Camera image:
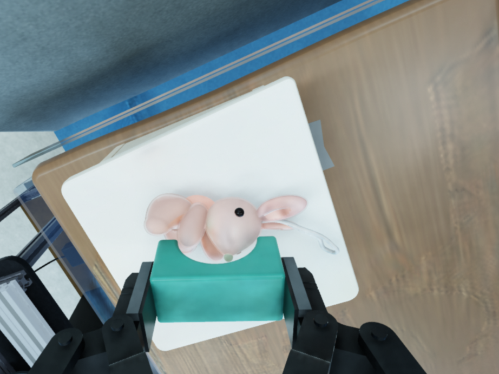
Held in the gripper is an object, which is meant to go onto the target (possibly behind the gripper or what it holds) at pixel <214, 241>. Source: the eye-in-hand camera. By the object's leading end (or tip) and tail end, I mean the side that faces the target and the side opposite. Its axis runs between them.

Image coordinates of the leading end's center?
(217, 258)

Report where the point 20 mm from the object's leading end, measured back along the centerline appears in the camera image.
(217, 285)

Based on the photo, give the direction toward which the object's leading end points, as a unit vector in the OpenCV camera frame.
[0.04, -0.50, 0.87]

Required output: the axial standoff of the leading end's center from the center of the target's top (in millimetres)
32.0

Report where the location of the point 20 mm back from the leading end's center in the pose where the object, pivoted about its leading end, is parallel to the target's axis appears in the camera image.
(217, 281)

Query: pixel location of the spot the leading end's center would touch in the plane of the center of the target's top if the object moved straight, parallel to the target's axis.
(217, 229)

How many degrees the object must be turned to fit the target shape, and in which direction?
19° counterclockwise

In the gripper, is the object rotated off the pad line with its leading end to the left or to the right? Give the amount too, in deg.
0 deg

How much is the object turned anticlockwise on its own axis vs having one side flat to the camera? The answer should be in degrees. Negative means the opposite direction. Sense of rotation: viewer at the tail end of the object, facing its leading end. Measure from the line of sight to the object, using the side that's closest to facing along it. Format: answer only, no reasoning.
+2

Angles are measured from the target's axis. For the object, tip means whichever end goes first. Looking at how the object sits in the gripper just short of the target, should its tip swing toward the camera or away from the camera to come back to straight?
Its tip should swing 7° away from the camera.

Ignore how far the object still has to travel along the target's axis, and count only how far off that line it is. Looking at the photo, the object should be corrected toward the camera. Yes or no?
No
